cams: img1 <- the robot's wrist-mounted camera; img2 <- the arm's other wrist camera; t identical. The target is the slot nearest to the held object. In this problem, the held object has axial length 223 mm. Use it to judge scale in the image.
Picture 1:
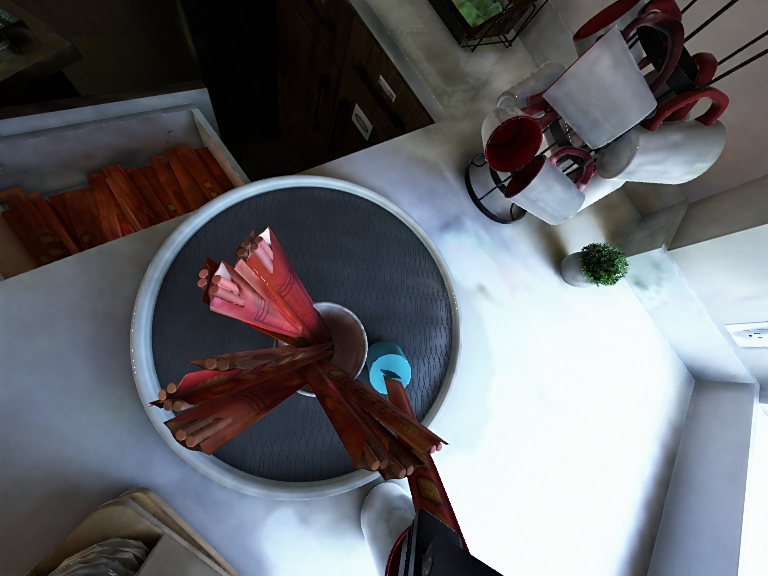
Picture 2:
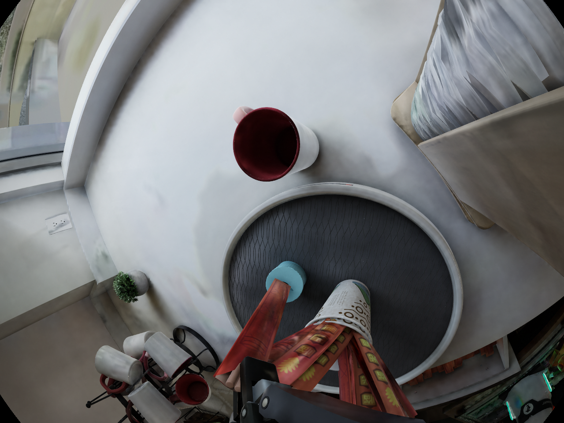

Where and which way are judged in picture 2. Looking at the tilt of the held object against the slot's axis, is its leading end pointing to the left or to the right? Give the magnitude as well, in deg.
1° left
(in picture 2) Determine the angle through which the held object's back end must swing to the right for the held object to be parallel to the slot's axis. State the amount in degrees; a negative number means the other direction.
-1
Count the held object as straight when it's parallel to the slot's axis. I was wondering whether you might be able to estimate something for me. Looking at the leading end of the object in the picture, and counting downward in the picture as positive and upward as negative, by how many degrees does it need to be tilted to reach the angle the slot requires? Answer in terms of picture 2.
+5°
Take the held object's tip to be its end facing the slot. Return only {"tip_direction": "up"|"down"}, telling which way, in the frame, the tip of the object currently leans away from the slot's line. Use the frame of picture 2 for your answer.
{"tip_direction": "up"}
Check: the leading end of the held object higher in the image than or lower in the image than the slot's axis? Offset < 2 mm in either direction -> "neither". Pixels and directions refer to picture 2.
Higher
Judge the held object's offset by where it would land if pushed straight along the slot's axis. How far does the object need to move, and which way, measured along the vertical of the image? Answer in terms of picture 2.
4.5 mm toward the bottom
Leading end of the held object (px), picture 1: (391, 378)
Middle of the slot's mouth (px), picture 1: (390, 374)
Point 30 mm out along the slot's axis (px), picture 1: (394, 385)
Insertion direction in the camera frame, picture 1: [-0.12, -0.09, 0.99]
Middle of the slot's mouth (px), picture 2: (284, 285)
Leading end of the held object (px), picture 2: (283, 282)
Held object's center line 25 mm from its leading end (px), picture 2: (280, 287)
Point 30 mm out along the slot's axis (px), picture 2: (281, 289)
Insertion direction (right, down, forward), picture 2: [0.15, 0.11, 0.98]
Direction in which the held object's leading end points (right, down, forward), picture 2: [0.12, 0.03, 0.99]
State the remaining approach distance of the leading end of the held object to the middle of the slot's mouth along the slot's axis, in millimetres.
Can't tell exactly from this far: roughly 0 to 18 mm. A closer look would help.
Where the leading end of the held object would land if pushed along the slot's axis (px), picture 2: (283, 281)
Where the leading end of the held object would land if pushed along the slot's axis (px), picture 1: (391, 377)
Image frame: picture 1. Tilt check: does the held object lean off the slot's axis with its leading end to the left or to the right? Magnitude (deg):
0°
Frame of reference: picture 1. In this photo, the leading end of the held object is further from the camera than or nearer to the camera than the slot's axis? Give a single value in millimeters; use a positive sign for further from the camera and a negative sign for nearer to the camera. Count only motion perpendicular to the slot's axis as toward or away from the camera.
4.7
